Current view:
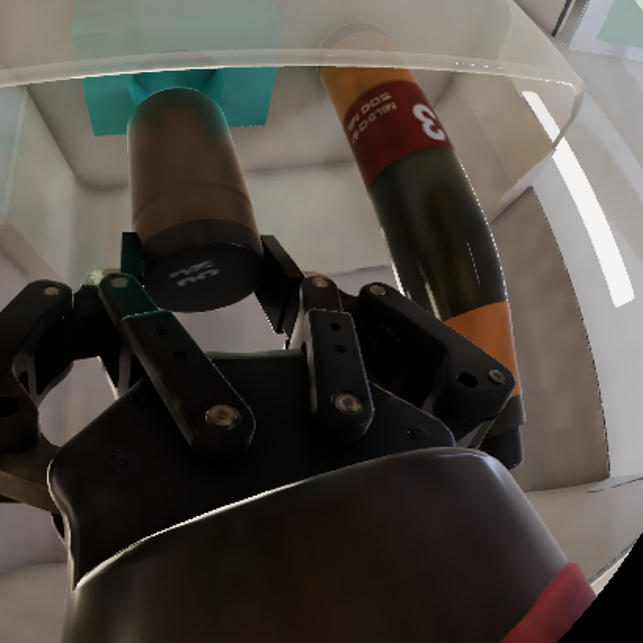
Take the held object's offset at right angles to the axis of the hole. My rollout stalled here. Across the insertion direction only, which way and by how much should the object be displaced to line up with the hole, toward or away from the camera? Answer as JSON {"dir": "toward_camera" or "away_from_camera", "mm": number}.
{"dir": "toward_camera", "mm": 7}

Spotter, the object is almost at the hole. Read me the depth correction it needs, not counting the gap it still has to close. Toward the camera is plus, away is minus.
+7 mm

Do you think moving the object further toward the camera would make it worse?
No

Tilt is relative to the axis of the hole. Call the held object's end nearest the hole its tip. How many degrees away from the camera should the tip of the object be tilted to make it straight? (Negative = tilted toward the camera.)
-9°

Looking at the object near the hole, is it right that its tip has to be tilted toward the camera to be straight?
Yes

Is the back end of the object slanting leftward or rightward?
It slants rightward.

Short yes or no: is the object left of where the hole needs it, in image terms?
Yes

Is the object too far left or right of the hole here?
left

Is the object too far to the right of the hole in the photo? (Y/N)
N
